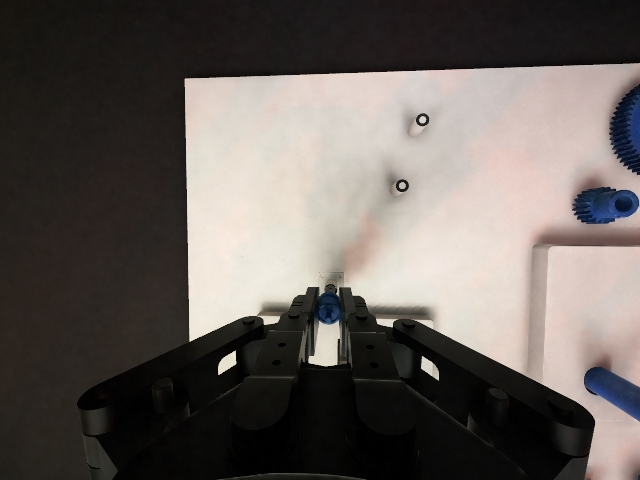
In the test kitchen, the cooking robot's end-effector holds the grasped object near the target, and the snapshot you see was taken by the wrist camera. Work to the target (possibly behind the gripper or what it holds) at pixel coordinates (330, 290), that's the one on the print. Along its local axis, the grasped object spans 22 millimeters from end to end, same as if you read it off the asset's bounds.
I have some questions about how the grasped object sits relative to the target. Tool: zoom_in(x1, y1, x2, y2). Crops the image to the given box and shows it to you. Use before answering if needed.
zoom_in(270, 250, 370, 350)
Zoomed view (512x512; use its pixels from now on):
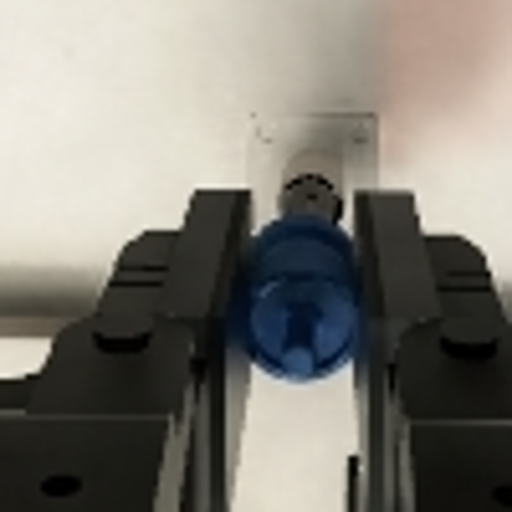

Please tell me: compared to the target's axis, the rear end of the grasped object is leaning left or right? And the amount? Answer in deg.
right, 0.6°

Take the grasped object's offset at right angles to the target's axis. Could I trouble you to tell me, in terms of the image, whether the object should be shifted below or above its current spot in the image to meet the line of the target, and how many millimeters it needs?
Above, 7 mm

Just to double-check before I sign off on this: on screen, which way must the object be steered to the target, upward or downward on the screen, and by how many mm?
Upward, 7 mm

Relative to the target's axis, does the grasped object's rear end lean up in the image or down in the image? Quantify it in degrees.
down, 10.5°

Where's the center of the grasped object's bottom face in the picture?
[303, 265]

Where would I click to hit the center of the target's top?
[311, 205]

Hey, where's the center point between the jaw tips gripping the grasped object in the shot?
[302, 295]

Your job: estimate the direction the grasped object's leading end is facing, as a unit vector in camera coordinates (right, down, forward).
[0.05, -0.23, 0.97]

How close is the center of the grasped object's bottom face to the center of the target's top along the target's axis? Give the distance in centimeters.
Can't tell exactly from nearly end-on: roughly 0 to 1.5 cm. A look from the side would settle it.

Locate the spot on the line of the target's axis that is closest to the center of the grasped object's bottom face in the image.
[310, 209]

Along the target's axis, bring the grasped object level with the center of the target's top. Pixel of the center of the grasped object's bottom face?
[304, 261]
